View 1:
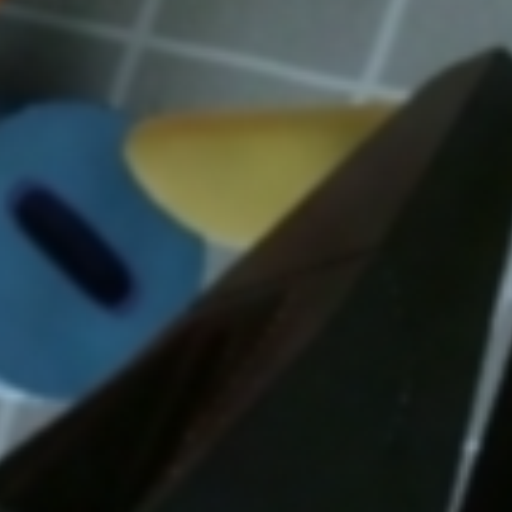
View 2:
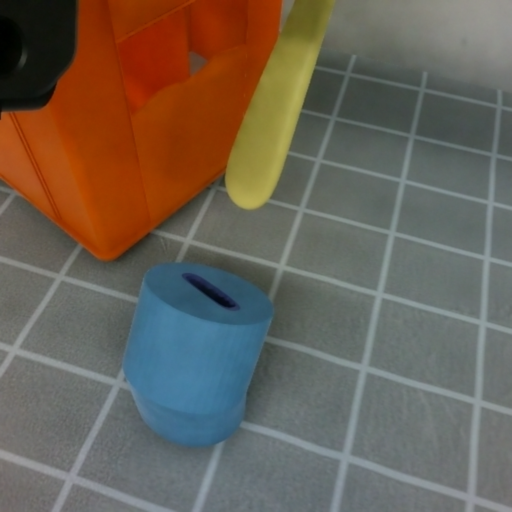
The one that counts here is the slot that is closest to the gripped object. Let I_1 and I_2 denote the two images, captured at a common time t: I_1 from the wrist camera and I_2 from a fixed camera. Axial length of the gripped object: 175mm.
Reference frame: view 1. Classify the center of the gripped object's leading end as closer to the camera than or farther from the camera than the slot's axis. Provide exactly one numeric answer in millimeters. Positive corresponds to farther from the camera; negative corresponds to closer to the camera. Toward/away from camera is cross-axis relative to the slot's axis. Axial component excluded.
+2.2
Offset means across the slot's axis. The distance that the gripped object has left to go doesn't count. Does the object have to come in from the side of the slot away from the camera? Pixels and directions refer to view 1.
Yes
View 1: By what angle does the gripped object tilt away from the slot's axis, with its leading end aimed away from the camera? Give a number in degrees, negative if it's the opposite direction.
-3
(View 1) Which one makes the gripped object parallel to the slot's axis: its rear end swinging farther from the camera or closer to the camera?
Closer
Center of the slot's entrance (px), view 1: (74, 246)
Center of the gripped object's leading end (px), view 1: (156, 186)
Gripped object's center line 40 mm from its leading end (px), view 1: (304, 166)
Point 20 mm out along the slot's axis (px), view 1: (122, 240)
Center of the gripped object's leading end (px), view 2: (239, 206)
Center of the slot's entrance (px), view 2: (210, 290)
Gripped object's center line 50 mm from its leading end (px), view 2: (292, 60)
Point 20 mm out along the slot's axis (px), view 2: (226, 238)
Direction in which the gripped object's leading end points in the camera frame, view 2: [-0.34, 0.88, 0.33]
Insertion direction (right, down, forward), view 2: [-0.29, 0.90, 0.31]
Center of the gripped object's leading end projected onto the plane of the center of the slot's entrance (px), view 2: (216, 284)
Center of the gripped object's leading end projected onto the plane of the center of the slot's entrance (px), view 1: (81, 201)
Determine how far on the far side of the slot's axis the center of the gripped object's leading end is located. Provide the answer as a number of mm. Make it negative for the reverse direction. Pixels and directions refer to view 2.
+7.0
